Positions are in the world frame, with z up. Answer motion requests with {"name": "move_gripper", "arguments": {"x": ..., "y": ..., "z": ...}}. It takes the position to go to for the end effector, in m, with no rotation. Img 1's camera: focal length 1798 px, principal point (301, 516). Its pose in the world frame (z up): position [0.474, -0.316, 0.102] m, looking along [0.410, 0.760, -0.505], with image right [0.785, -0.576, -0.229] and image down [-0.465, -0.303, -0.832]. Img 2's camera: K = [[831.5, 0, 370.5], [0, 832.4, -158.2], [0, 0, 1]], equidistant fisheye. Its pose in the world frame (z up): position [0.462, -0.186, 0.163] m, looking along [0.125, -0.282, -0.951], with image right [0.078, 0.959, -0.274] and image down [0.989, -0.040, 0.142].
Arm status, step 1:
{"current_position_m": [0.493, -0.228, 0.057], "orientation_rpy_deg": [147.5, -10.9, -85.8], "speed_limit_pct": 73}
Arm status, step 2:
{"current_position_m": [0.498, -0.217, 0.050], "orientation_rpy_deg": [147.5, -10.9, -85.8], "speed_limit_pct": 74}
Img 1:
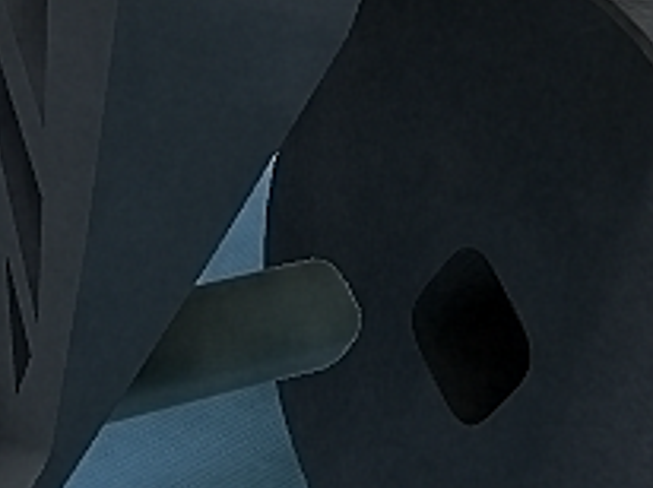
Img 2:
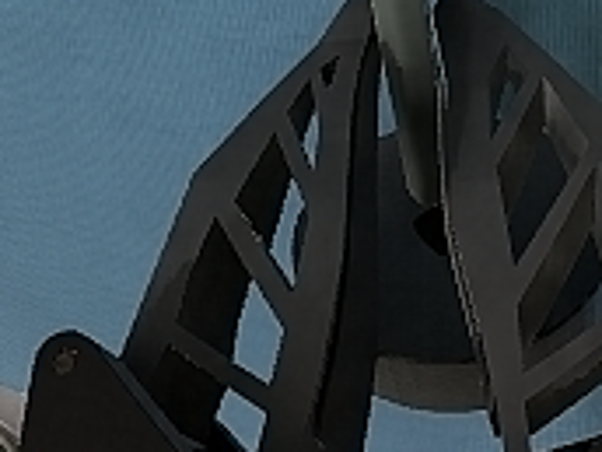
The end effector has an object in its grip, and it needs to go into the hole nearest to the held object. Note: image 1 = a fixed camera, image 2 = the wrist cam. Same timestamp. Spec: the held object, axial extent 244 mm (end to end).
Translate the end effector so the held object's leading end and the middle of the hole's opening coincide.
{"name": "move_gripper", "arguments": {"x": 0.510, "y": -0.216, "z": 0.042}}
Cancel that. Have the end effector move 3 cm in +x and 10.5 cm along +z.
{"name": "move_gripper", "arguments": {"x": 0.528, "y": -0.217, "z": 0.155}}
